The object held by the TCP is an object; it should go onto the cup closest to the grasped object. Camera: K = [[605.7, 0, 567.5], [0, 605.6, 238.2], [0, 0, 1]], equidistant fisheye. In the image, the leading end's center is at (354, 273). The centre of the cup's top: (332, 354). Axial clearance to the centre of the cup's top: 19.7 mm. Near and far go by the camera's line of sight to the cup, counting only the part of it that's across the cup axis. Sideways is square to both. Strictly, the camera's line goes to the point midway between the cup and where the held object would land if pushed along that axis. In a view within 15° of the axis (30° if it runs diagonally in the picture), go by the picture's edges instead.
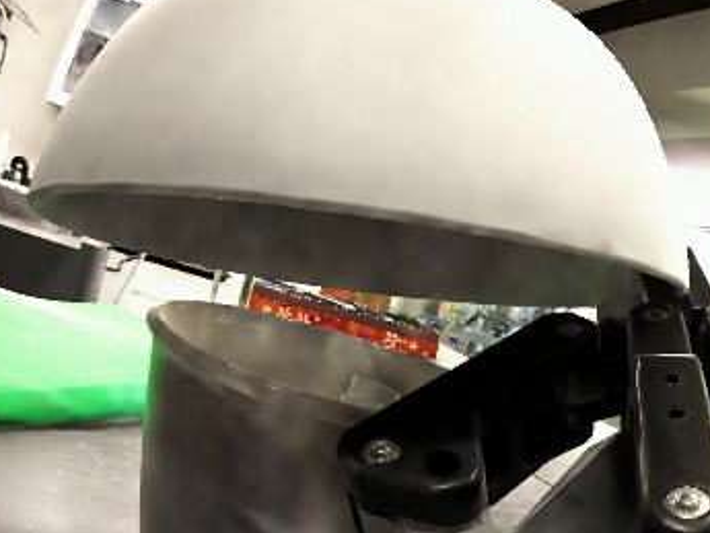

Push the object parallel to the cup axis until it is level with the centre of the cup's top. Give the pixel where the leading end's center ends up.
(334, 344)
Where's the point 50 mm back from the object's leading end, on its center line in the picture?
(381, 97)
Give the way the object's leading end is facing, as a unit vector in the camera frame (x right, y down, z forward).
[-0.08, 0.98, -0.18]
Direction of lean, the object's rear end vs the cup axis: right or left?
Left
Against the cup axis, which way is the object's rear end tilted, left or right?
Left
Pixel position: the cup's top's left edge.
(158, 299)
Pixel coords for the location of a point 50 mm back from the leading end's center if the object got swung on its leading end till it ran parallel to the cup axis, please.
(410, 97)
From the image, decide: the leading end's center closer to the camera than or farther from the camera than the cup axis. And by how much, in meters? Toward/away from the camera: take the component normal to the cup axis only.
Hard to tell from this view: probably between 0.007 m farther and 0.020 m farther. I'd look again from closer, or from another side.
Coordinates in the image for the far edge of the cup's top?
(338, 330)
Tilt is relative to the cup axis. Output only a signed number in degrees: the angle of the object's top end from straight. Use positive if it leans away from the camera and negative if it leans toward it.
7.4
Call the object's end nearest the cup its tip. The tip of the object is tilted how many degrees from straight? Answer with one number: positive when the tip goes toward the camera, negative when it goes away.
+7.4°
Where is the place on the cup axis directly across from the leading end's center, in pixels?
(353, 276)
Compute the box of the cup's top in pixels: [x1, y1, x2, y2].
[150, 297, 514, 423]
